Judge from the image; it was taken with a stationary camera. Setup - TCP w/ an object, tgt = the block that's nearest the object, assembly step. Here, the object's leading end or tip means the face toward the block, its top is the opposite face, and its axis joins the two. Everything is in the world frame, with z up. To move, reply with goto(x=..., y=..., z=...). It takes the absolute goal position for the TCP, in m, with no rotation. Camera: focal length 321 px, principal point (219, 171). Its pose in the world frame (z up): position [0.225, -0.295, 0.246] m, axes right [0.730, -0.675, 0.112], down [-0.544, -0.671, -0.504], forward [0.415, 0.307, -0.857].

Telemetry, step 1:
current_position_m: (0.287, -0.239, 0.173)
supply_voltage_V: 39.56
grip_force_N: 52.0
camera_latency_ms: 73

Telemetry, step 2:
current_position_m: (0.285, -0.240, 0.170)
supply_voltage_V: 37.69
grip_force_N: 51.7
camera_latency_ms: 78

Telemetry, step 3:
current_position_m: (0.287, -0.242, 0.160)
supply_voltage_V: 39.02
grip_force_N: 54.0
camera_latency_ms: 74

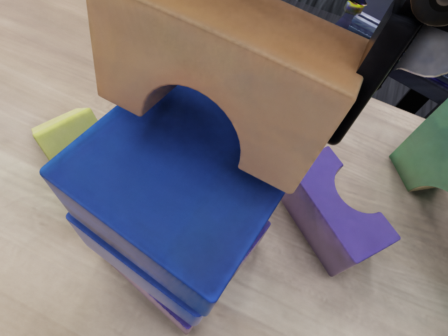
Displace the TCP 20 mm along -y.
goto(x=0.287, y=-0.262, z=0.160)
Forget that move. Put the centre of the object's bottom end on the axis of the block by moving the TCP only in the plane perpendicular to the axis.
goto(x=0.272, y=-0.244, z=0.160)
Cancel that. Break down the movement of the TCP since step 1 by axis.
(0.000, -0.003, -0.013)
